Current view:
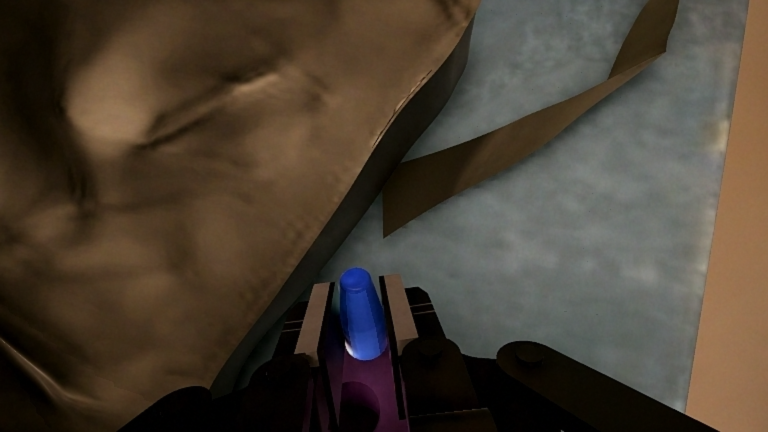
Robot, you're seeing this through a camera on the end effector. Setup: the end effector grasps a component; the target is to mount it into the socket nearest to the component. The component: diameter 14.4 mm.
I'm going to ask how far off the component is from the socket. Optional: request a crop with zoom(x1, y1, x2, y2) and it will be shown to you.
zoom(210, 182, 460, 432)
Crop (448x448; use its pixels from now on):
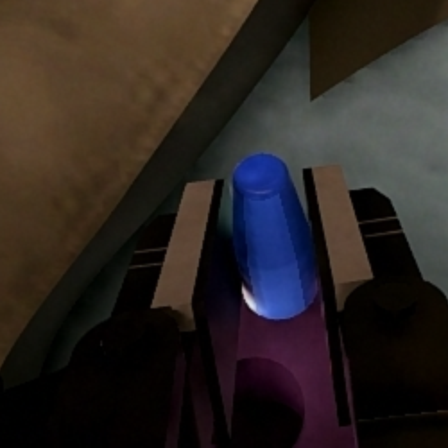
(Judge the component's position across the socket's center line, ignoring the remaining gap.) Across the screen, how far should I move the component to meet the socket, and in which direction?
10.6 mm to the left
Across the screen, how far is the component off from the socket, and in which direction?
10.6 mm to the right
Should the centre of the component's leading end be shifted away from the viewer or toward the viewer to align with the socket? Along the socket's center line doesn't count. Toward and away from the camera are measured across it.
toward
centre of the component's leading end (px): [280, 284]
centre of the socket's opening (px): [251, 411]
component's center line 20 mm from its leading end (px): [269, 222]
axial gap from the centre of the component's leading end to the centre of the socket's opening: 6.2 mm
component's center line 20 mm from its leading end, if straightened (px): [269, 223]
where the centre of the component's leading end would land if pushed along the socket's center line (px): [283, 300]
